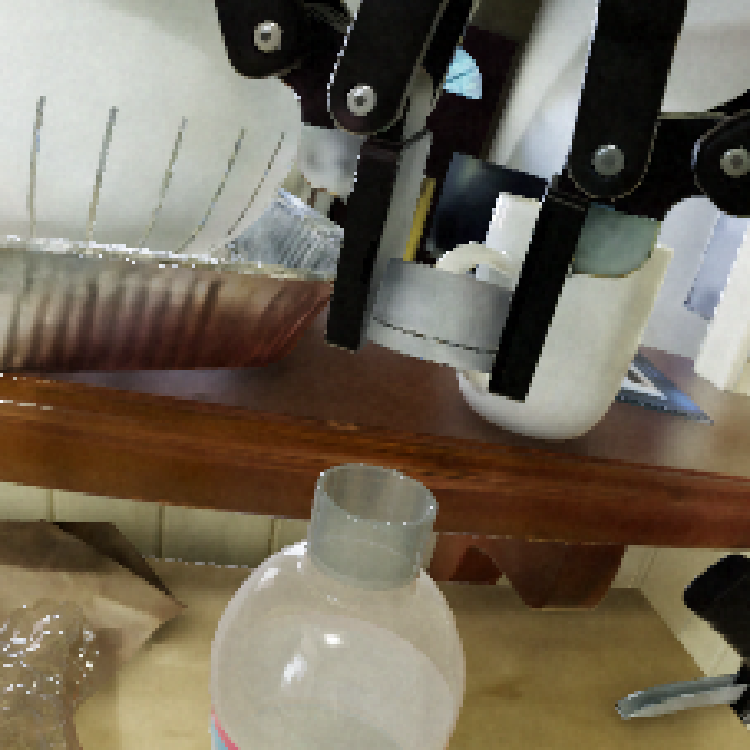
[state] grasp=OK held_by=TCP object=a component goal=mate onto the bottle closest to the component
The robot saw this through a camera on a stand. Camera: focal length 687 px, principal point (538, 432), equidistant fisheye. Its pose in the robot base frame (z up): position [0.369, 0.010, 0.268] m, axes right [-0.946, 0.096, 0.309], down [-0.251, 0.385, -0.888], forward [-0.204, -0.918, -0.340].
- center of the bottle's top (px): (378, 492)
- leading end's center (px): (433, 353)
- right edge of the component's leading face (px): (502, 372)
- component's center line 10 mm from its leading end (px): (448, 301)
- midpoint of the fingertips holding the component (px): (432, 354)
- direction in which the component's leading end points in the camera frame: [-0.28, 0.94, 0.18]
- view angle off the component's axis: 84°
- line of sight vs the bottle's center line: 61°
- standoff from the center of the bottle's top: 33.4 mm
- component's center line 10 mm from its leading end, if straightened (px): (448, 303)
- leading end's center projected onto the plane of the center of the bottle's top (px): (392, 507)
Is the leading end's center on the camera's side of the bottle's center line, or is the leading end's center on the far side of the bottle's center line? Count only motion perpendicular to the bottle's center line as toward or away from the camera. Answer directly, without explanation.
camera's side
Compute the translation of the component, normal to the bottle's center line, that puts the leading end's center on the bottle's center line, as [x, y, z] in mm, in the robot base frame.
[3.5, -4.4, 0.0]
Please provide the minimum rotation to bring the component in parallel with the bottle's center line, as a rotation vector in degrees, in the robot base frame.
[-10, 0, 0]
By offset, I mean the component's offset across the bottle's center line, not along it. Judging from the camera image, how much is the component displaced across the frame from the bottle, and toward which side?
3.5 mm toward the right
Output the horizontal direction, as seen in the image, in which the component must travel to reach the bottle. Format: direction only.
left
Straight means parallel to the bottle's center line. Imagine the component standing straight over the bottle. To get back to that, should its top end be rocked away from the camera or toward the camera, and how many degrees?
Toward the camera, 10 degrees.
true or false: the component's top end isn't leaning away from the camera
false
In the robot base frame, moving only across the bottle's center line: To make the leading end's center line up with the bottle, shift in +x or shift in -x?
+x
